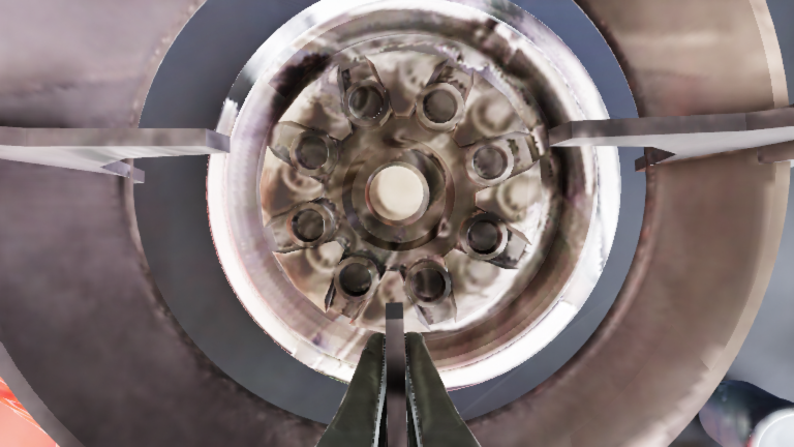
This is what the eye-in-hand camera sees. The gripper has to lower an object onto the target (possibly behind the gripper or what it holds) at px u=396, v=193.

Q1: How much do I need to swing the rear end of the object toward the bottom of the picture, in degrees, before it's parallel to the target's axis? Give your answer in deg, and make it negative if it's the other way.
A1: 5

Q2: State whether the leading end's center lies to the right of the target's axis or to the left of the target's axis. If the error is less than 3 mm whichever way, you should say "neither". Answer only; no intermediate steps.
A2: neither

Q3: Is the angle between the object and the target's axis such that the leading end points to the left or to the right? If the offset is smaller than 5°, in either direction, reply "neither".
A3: neither

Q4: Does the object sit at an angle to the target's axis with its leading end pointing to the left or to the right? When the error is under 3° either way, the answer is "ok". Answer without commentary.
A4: Left

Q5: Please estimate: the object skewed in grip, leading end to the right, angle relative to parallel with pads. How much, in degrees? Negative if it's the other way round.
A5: 0

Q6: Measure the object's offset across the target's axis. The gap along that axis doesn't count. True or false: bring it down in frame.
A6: True

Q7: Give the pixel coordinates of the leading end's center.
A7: x=391, y=172

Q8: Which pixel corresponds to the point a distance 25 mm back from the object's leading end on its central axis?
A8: x=390, y=156

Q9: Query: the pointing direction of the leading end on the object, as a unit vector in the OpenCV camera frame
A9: [-0.01, 0.05, 1.00]

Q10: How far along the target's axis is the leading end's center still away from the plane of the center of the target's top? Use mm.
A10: Can't tell exactly from nearly end-on: roughly 11 to 27 mm. A side view would help.

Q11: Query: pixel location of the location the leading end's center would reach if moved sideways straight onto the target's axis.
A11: x=393, y=190

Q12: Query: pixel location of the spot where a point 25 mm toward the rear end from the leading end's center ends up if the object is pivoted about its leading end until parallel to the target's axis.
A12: x=386, y=163

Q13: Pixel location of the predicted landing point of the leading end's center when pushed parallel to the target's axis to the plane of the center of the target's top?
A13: x=394, y=177
